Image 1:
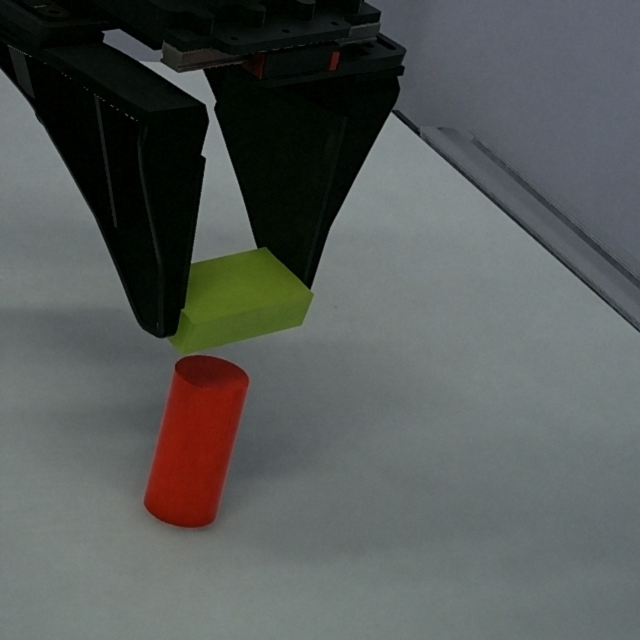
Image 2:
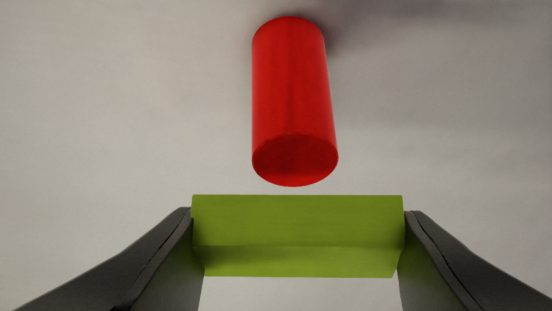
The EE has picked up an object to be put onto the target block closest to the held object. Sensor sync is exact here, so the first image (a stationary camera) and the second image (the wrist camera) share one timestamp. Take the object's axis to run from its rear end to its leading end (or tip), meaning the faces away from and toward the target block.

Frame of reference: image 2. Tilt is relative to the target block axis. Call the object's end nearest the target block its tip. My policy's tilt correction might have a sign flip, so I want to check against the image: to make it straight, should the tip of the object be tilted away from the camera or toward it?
The tip should be tilted away from the camera.
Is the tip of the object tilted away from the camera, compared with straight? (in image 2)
No
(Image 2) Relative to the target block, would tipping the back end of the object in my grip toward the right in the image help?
Yes
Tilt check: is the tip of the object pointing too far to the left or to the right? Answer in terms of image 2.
right
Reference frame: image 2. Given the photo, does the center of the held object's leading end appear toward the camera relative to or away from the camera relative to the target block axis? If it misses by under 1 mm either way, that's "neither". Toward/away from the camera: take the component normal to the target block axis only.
Toward
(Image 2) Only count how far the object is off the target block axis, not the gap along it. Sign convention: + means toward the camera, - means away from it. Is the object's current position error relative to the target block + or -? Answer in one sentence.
The error is +.
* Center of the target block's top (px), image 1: (212, 372)
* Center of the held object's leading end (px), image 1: (219, 315)
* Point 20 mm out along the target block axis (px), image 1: (225, 316)
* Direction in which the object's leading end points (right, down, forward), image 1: [-0.32, 0.77, 0.56]
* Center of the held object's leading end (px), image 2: (297, 214)
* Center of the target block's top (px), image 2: (295, 161)
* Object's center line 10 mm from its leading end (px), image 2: (296, 251)
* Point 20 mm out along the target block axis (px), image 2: (298, 221)
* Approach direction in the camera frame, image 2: [-0.03, -0.77, 0.64]
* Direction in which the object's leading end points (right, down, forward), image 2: [0.02, -0.89, 0.46]
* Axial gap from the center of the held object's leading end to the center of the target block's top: 19.2 mm
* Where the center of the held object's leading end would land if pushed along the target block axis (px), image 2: (293, 156)
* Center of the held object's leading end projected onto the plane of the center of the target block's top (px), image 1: (206, 369)
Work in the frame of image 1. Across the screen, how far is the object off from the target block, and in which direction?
2.0 mm to the left
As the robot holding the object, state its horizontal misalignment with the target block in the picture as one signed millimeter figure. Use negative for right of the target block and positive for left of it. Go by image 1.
+2.0 mm
